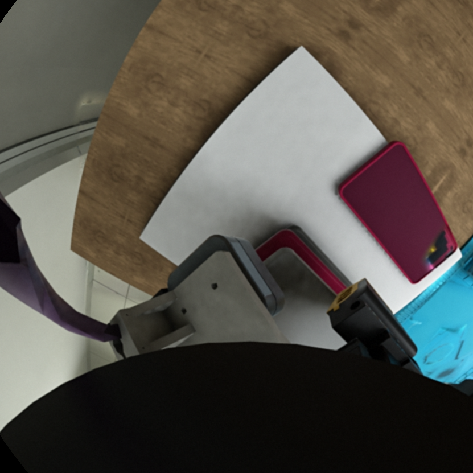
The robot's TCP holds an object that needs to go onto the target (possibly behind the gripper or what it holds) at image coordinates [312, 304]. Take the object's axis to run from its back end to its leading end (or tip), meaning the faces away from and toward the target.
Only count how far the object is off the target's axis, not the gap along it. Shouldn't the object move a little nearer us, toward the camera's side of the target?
No
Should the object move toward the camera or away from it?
away
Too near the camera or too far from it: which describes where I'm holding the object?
Too near the camera.
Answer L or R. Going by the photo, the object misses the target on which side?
L
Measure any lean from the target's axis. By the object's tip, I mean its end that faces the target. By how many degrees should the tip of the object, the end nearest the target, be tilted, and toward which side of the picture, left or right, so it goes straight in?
5° to the right
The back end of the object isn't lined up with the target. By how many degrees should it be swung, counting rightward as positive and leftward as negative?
-5°
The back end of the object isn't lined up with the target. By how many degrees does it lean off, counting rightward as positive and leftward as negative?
+5°
